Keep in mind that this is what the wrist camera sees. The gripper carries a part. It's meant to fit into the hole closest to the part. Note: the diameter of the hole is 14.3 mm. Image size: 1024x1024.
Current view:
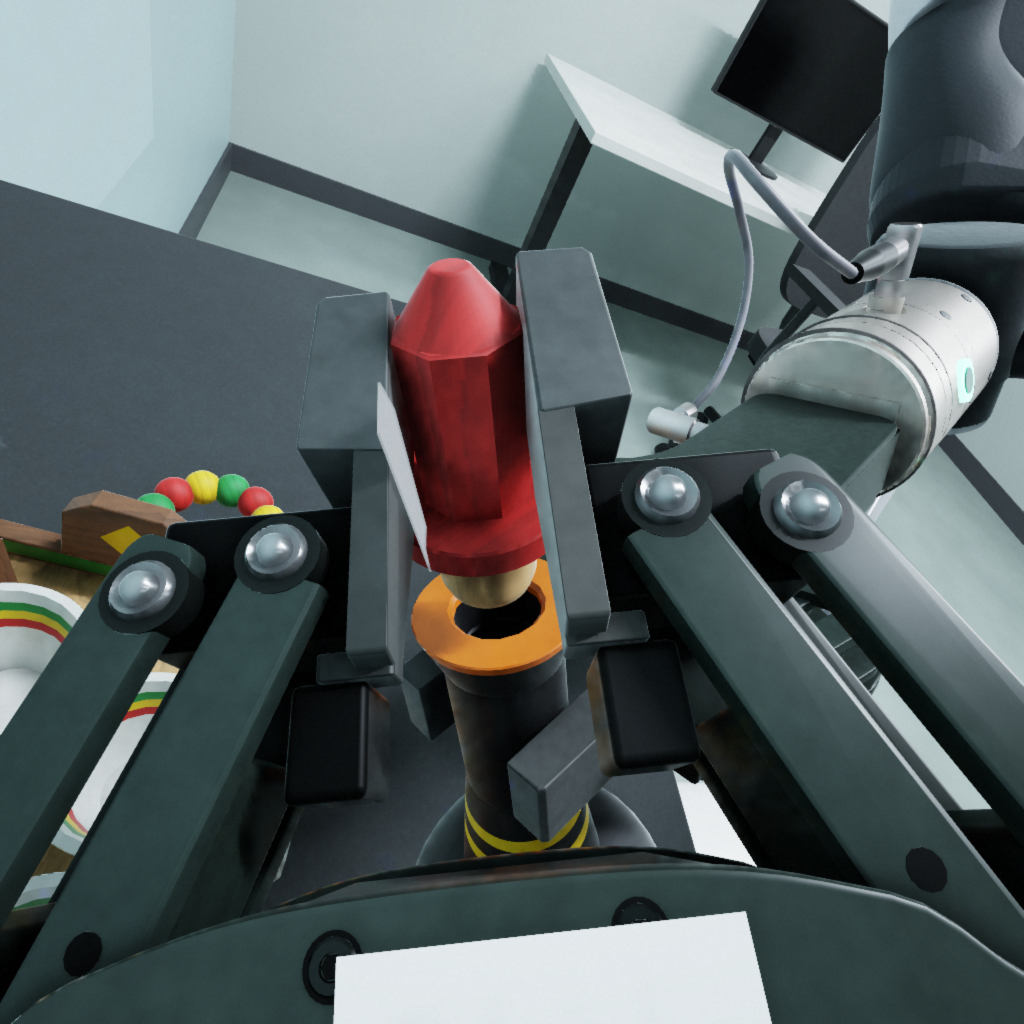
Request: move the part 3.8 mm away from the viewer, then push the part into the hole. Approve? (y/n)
No. Tilt the part's tail end 13° away from the viewer, pivoting on its leading end. Then make that move, and slide it straight in.
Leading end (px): (489, 574)
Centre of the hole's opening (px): (496, 604)
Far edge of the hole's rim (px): (492, 576)
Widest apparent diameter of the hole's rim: 92 px
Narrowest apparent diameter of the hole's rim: 60 px
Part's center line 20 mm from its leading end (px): (476, 472)
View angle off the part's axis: 40°
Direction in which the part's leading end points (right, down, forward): [0.06, 0.71, 0.70]
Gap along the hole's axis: 8.9 mm
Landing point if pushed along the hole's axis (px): (496, 620)
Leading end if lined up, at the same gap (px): (490, 559)
